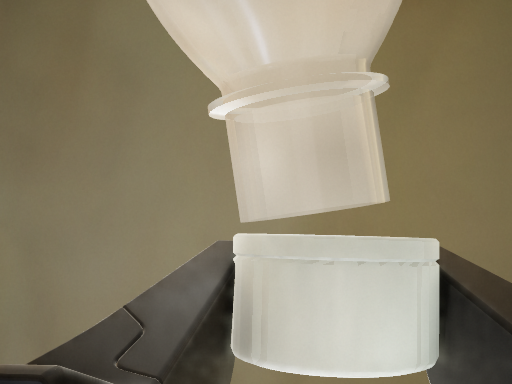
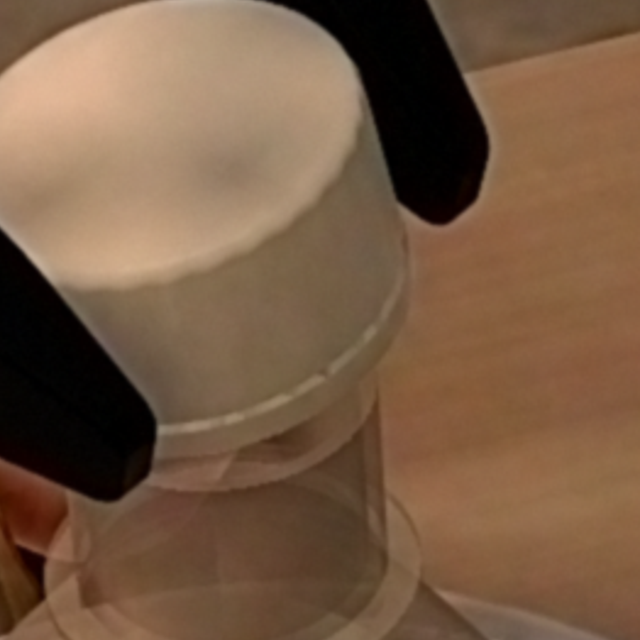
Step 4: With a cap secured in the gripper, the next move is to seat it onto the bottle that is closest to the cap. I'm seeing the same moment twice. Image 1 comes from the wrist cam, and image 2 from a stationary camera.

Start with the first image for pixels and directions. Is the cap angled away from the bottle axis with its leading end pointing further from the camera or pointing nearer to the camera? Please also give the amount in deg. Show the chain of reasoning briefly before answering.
Leading end at (334, 236)
10 mm back along its center line: (333, 299)
If it were straight, that would be at (343, 298)
The difference has a component of 0.8 px nearer to the camera
At about 1.06 px/mm, that's 0.8 / 1.06 = 0.8 mm
Its back end leans asin(0.8 / 10) = 5° that way, so its leading end points further from the camera
Answer: 5 degrees further

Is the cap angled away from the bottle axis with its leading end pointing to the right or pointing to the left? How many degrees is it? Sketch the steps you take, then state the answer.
Leading end at (334, 236)
10 mm back along its center line: (333, 299)
If it were straight, that would be at (343, 298)
The difference has a component of 10.2 px to the left
At about 6.29 px/mm, that's 10.2 / 6.29 = 1.6 mm
Its back end leans asin(1.6 / 10) = 9° that way, so its leading end points to the right
Answer: 9 degrees right

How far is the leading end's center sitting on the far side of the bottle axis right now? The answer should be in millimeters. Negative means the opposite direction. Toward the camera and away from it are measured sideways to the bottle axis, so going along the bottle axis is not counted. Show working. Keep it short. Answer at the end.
The first image: leading end at (334, 236), bottle at (314, 211)
The second image: leading end at (209, 312), bottle at (216, 385)
Let g be the gap along the axis, d the offset away from the first image's camera, and s the offset to the right in the first image
s ≈ 2.6 mm
In the first image it looks 4.4 mm out along the axis: 1.0 g - 0.02 d = 4.4
In the second image it looks 0.0 mm across the axis (right is positive): 0.69 d + 0.72 s = 0.0
Solving: g = 4.3 mm, d = -2.7 mm
Answer: -2.7
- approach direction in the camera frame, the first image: [-0.14, -0.99, 0.02]
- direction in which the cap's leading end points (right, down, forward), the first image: [0.03, -1.00, 0.08]
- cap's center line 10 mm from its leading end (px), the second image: (178, 217)
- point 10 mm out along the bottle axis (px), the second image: (206, 283)
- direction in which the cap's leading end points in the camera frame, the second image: [0.28, 0.71, 0.65]
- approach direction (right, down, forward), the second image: [0.11, 0.77, 0.62]
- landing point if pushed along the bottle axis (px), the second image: (213, 355)
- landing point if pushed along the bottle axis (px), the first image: (330, 209)
